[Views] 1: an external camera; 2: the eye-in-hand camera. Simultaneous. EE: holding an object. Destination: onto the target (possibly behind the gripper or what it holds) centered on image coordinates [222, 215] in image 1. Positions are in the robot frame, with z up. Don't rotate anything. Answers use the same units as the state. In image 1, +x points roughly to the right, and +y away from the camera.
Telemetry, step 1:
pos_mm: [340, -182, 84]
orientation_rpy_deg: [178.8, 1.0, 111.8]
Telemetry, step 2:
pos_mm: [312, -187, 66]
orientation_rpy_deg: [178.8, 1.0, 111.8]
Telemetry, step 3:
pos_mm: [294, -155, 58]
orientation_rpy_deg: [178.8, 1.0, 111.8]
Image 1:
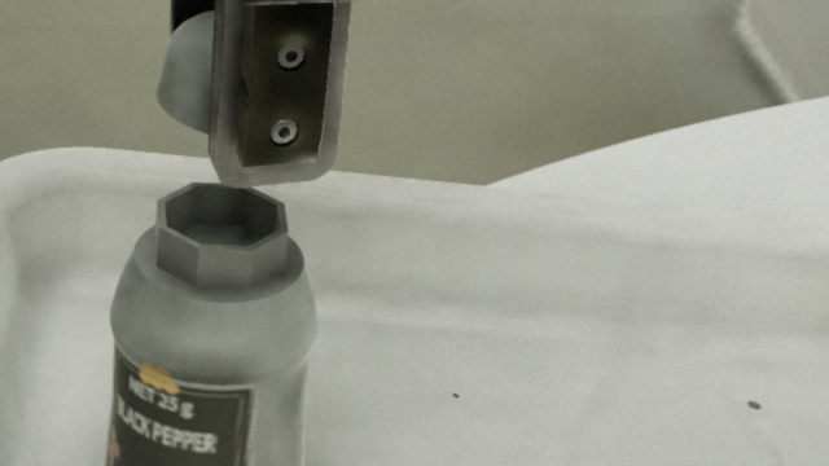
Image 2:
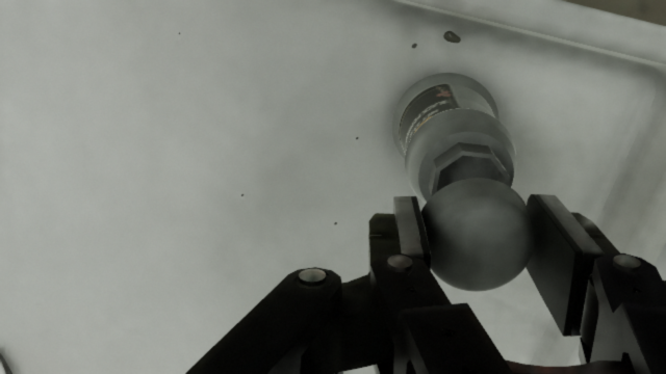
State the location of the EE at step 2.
[312, -187, 66]
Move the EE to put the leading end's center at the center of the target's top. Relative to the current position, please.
[-3, 2, -26]
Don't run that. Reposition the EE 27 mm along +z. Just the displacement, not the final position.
[0, 0, 27]
